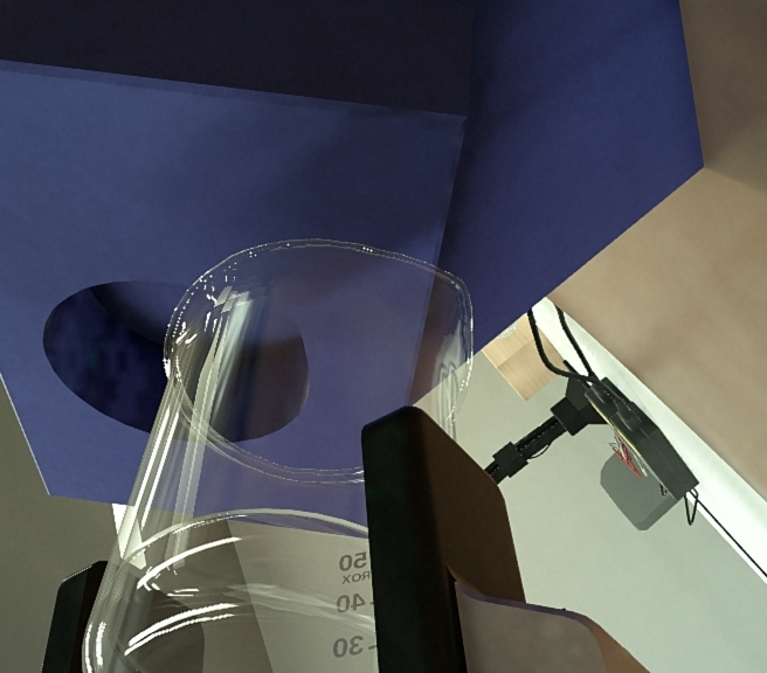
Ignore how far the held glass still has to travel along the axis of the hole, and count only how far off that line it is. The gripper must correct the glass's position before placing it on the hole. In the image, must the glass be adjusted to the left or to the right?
To the left
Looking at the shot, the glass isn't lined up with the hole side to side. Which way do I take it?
Left
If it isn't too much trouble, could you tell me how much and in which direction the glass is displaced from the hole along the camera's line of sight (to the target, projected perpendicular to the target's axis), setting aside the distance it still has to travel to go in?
23 mm toward the camera
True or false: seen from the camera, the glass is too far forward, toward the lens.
True
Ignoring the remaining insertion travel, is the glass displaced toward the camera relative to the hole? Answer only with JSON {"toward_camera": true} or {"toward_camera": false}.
{"toward_camera": true}
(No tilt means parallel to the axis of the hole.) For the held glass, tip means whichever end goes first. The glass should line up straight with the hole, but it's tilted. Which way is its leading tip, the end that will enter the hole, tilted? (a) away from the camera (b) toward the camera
a
